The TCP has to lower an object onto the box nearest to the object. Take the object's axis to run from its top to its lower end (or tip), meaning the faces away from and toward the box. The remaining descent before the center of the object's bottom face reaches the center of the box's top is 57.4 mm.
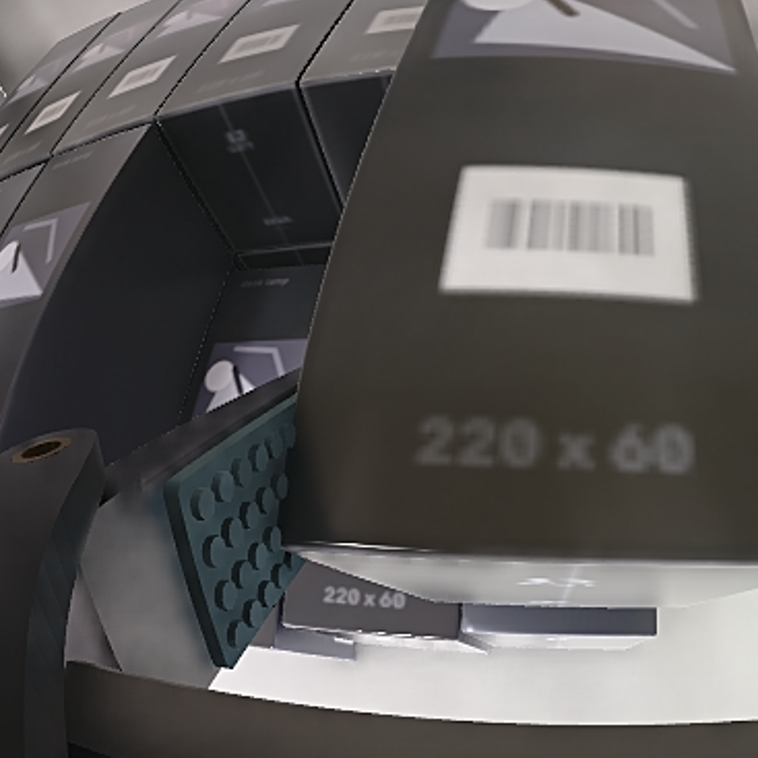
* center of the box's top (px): (565, 406)
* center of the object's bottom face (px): (566, 316)
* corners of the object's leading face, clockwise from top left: (487, 130), (664, 140), (682, 608), (429, 601)
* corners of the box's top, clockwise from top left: (497, 237), (647, 243), (658, 637), (459, 632)
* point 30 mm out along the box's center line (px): (566, 369)
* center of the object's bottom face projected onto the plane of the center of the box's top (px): (563, 396)
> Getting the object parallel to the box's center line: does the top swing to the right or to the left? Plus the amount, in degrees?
1.0° left
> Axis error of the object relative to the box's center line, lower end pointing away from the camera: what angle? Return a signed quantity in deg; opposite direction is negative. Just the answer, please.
4.0
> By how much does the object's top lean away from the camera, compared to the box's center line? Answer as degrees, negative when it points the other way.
-4.0
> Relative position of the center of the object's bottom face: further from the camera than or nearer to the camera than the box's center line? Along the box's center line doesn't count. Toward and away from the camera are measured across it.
further
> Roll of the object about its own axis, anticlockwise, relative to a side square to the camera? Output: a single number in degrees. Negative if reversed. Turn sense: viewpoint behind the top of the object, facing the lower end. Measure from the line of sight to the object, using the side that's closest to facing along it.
0.8
